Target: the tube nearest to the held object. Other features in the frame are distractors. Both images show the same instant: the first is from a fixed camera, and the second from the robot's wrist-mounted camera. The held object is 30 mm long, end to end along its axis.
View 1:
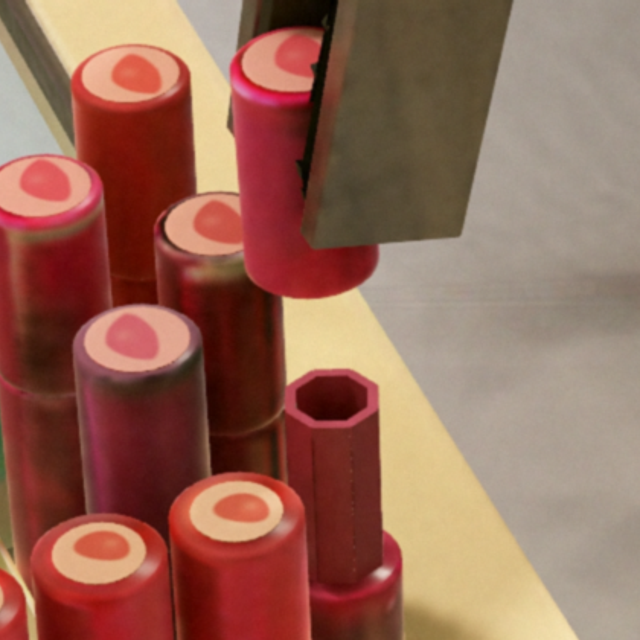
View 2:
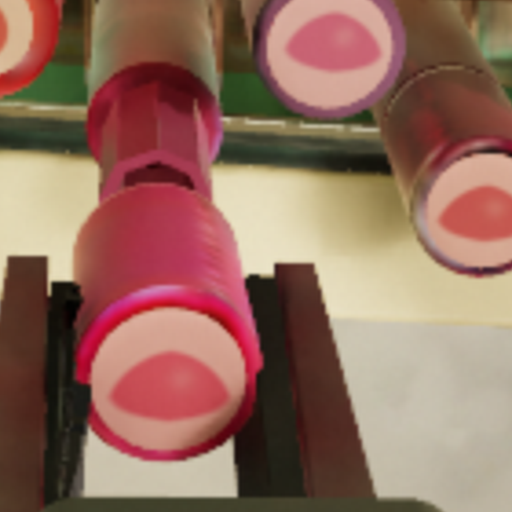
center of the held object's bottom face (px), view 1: (312, 261)
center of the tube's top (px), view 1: (331, 397)
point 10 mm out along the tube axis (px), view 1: (328, 336)
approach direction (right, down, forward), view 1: [0.06, 0.78, 0.62]
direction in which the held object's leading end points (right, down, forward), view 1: [0.08, 0.80, 0.60]
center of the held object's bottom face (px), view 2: (155, 260)
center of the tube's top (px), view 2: (157, 203)
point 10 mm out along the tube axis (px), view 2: (158, 234)
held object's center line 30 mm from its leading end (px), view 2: (168, 379)
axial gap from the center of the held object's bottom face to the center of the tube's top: 2.29 cm
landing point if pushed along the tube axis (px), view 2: (153, 186)
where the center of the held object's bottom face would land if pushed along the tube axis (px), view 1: (318, 403)
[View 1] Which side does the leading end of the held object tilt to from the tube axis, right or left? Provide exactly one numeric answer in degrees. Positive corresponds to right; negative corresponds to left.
+1
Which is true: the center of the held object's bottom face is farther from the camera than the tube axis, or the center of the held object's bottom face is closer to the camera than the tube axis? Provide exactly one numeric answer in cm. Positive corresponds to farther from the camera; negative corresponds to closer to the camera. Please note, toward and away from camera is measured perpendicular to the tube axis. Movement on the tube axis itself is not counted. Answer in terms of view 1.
-0.11
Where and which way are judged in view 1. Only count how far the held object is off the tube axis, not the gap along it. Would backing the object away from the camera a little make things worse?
No
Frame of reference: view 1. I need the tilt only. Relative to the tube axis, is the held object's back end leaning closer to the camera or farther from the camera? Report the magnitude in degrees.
farther, 1°
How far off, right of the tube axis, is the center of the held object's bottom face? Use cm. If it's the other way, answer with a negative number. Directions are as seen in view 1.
-0.17
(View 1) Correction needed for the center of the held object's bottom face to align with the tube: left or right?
right
